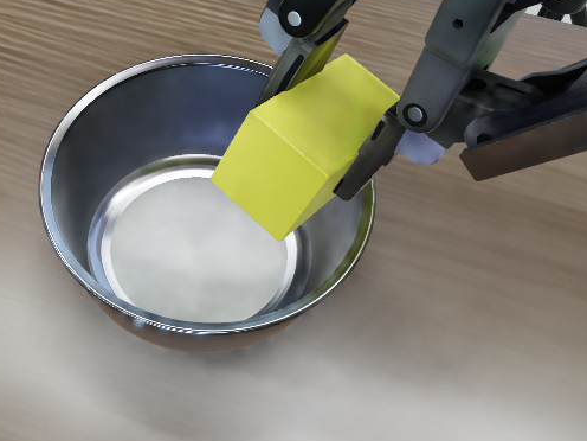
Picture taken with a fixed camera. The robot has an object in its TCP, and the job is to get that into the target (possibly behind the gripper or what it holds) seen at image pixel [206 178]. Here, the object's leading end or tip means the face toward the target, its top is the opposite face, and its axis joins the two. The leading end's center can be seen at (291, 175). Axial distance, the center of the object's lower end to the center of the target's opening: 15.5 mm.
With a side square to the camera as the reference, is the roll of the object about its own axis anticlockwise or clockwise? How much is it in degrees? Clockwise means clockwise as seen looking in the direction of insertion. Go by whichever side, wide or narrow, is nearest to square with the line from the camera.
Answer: Clockwise, 11 degrees
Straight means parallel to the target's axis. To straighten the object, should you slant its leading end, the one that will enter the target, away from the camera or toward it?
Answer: away
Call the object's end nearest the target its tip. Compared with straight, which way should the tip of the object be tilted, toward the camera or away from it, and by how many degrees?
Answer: Away from the camera, 14°
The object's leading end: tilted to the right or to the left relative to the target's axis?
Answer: Left
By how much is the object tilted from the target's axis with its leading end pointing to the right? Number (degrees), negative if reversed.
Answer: -18
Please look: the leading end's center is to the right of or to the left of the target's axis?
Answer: Right
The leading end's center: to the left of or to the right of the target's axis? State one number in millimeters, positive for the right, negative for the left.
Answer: 28
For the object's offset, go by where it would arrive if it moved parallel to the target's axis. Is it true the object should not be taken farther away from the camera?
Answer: No
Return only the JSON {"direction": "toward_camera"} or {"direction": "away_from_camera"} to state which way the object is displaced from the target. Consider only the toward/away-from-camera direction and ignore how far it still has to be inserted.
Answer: {"direction": "toward_camera"}
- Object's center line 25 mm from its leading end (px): (331, 119)
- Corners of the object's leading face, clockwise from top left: (207, 181), (302, 117), (365, 170), (278, 244)
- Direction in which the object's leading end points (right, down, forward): [-0.33, 0.59, 0.74]
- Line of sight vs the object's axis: 54 degrees
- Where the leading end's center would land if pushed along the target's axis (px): (284, 202)
